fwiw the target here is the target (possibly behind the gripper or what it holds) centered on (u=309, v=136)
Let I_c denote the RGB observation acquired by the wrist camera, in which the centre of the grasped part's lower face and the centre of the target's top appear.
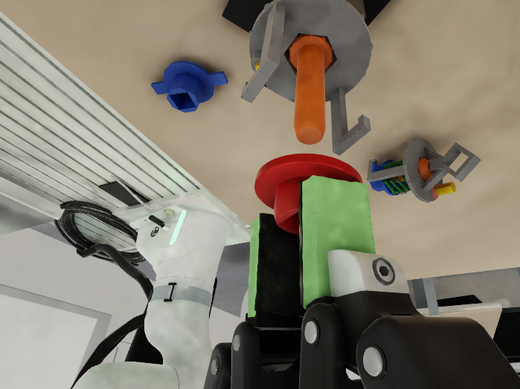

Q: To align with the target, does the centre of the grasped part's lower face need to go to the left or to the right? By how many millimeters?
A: 0 mm
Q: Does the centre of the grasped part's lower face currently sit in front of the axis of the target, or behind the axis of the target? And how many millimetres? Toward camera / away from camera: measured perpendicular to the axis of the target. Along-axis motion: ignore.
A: 0 mm
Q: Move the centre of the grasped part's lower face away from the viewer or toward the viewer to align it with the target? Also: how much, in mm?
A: 0 mm
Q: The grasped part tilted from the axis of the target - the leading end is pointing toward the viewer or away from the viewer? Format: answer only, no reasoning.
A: toward
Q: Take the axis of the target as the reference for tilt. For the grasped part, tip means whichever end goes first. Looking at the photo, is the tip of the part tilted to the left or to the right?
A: To the right.
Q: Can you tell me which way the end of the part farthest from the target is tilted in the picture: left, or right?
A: Left
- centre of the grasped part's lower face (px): (309, 185)
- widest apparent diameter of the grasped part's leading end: 107 px
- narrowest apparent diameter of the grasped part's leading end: 57 px
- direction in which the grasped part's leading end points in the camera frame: [0.04, -0.83, 0.55]
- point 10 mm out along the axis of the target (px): (309, 154)
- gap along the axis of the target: 25 mm
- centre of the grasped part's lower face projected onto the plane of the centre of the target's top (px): (310, 136)
